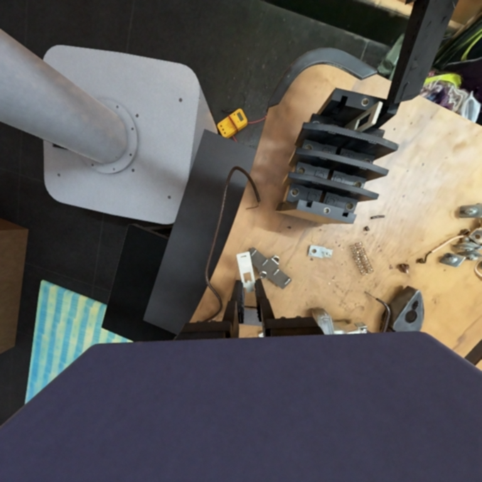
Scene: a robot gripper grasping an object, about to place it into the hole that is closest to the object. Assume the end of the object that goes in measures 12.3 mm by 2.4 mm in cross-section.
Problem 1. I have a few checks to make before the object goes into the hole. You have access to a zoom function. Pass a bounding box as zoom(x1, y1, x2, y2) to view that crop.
zoom(210, 230, 310, 330)
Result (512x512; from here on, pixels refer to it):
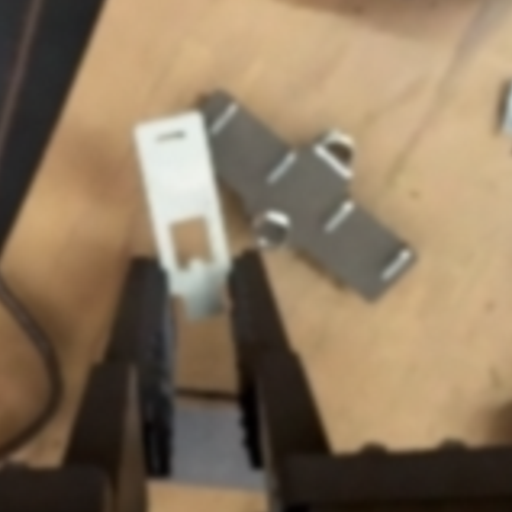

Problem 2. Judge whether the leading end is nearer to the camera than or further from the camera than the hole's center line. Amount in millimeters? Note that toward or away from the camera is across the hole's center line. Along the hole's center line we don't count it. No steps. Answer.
5.5 mm further

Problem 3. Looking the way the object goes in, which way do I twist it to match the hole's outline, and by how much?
Clockwise, 11°

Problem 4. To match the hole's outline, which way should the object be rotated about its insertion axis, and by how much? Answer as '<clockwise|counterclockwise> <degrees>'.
clockwise 11

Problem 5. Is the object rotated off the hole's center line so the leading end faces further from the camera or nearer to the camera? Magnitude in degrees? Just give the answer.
2° further

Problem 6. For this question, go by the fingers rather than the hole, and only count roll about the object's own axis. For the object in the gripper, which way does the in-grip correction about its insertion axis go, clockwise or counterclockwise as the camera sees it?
clockwise

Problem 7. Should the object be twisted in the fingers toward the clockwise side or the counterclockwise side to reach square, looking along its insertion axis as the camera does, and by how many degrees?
the clockwise side, 10 degrees

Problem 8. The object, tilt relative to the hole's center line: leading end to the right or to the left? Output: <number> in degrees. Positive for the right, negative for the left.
13

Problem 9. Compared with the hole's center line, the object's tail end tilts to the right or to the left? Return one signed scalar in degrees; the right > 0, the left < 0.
-13
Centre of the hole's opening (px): [204, 394]
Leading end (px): [205, 315]
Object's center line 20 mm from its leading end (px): [186, 217]
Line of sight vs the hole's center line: 57°
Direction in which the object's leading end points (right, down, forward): [0.19, 0.97, 0.15]
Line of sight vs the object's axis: 62°
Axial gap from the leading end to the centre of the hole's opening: 12.7 mm
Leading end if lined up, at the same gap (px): [208, 330]
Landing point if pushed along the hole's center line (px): [201, 377]
